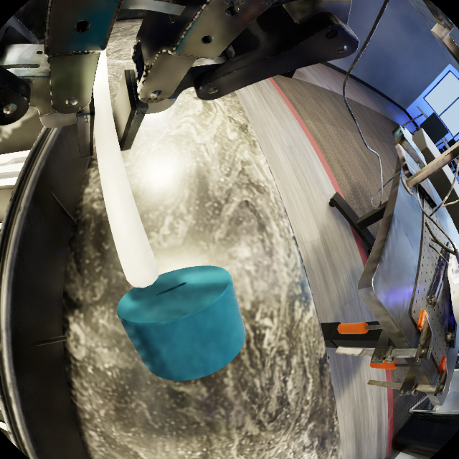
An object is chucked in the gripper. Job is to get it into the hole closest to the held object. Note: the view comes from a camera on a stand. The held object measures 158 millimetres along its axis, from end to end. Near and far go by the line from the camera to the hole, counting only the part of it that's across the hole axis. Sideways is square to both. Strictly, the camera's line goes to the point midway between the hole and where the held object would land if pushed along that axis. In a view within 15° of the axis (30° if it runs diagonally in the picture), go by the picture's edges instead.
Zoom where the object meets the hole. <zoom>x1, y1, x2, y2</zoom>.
<zoom>10, 160, 200, 350</zoom>
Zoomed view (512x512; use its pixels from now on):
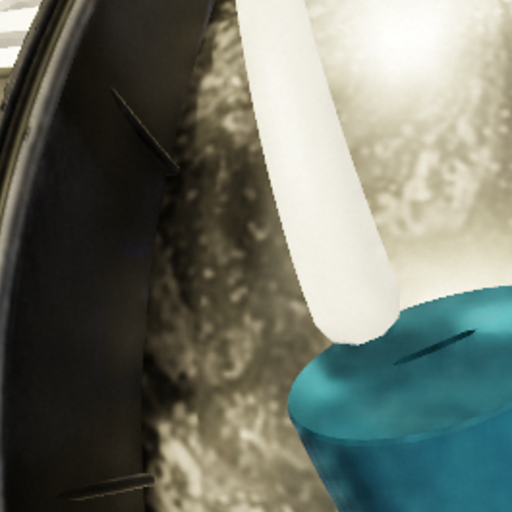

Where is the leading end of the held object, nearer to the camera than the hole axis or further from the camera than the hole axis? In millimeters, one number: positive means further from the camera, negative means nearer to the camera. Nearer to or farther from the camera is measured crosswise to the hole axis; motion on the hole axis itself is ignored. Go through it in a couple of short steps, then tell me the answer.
Leading end at (371, 339), hole at (436, 347)
Gap along the axis ≈ 5.7 mm
Pushed straight in, it lands at (386, 376)
Its miss has a component of 11.3 px nearer to the camera
Scale that way ≈ 2.67 px/mm
Offset = 11.3 / 2.67 = 4.2 mm
So: -4.2

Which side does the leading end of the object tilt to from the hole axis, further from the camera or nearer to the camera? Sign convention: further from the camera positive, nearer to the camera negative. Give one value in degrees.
-14
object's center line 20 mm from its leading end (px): (318, 200)
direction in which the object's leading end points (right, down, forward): [0.37, 0.93, -0.02]
